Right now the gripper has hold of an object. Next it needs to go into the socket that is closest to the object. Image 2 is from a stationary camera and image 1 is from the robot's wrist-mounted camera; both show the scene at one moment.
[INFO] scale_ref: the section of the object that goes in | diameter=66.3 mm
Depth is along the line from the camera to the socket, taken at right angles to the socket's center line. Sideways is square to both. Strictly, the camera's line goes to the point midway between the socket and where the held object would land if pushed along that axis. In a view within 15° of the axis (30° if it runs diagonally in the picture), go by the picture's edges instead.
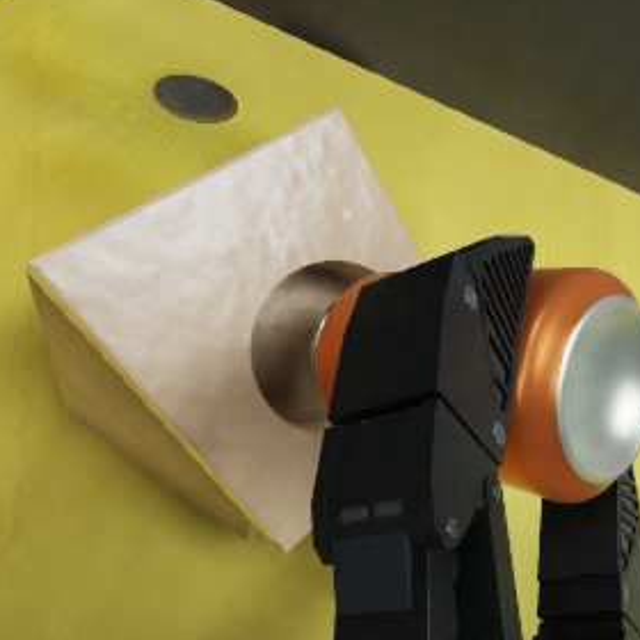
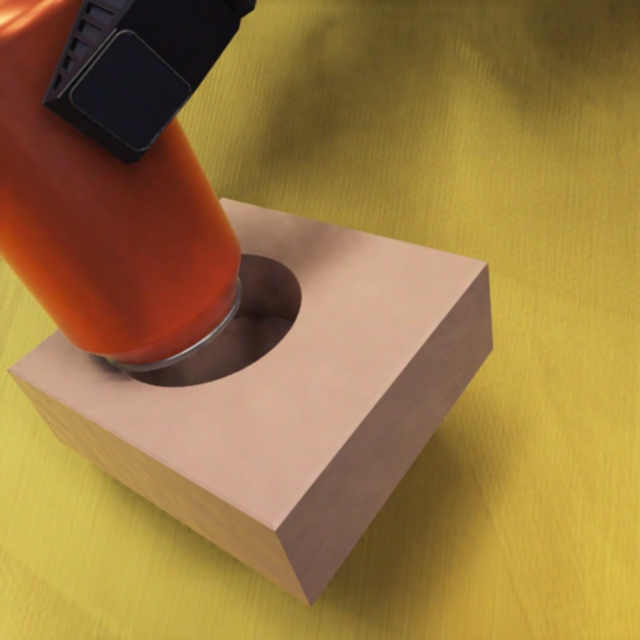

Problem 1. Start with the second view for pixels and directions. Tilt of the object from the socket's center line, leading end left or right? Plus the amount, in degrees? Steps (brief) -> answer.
Leading end at (172, 314)
50 mm back along its center line: (98, 199)
If it were straight, that would be at (115, 194)
The difference has a component of 17.9 px left
At about 3.32 px/mm, that's 17.9 / 3.32 = 5.4 mm
Its rear end leans asin(5.4 / 50) = 6° that way, so its leading end points right
=> right, 6°
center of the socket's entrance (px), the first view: (340, 348)
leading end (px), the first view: (369, 354)
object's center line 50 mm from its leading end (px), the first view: (452, 366)
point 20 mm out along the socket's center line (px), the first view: (364, 351)
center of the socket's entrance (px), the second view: (206, 313)
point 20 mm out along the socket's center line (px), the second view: (187, 270)
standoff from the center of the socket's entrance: 3.1 mm
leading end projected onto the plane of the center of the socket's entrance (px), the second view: (175, 321)
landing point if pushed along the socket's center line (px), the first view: (366, 353)
